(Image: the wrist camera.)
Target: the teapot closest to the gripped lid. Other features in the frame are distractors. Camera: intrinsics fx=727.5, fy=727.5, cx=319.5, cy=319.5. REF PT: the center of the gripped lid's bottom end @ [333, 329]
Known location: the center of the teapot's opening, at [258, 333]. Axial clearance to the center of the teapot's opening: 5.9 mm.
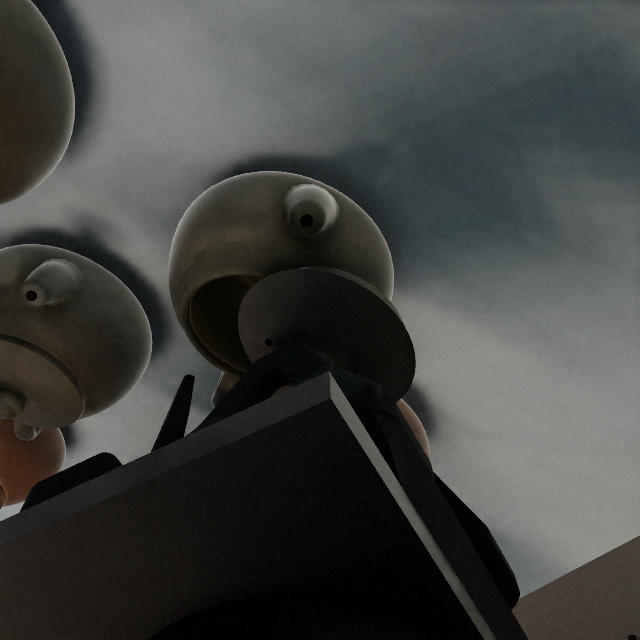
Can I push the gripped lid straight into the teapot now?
Not yet. Swing the gripped lid's tail end 8 degrees to the right and 2 degrees away from the viewer, pivoting on its leading end. Move the gripped lid 20.9 mm to the left and 18.7 mm away from the viewer. Then slide it straight in.

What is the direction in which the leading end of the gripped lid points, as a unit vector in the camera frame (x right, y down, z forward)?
[0.34, -0.60, 0.72]

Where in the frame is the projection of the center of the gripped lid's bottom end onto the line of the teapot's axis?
[253, 346]

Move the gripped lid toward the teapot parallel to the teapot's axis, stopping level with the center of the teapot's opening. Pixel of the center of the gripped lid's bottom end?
[337, 315]
